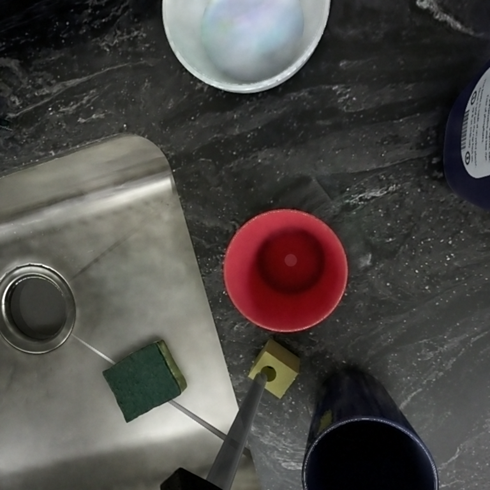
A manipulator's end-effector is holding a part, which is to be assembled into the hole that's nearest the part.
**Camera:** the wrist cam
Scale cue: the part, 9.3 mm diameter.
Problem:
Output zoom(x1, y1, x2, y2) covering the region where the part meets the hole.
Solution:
zoom(220, 320, 320, 420)
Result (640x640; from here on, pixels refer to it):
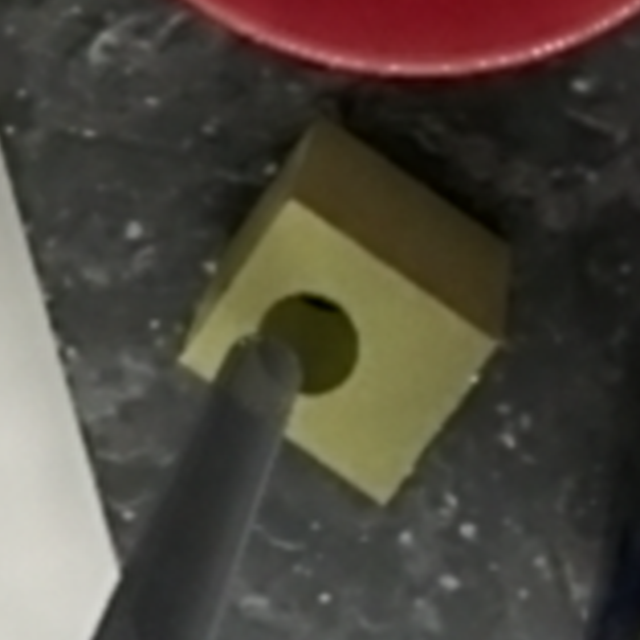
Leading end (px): [260, 374]
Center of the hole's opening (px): [307, 344]
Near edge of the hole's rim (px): [323, 295]
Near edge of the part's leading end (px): [273, 335]
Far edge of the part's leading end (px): [248, 414]
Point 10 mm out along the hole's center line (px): [298, 374]
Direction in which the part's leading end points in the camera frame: [0.12, 0.08, 0.99]
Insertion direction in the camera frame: [0.15, -0.05, 0.99]
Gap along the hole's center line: 8.6 mm
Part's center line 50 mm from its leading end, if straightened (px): [201, 553]
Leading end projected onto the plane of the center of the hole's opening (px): [269, 349]

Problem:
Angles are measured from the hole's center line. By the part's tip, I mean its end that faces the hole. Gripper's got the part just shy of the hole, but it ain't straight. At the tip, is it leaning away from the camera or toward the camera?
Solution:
Away

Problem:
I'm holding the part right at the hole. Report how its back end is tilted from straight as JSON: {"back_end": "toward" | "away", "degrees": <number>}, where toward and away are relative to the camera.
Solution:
{"back_end": "toward", "degrees": 7.4}

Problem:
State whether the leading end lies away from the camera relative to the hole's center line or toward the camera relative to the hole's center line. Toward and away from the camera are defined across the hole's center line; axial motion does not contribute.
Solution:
Away
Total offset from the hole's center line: 4.6 mm
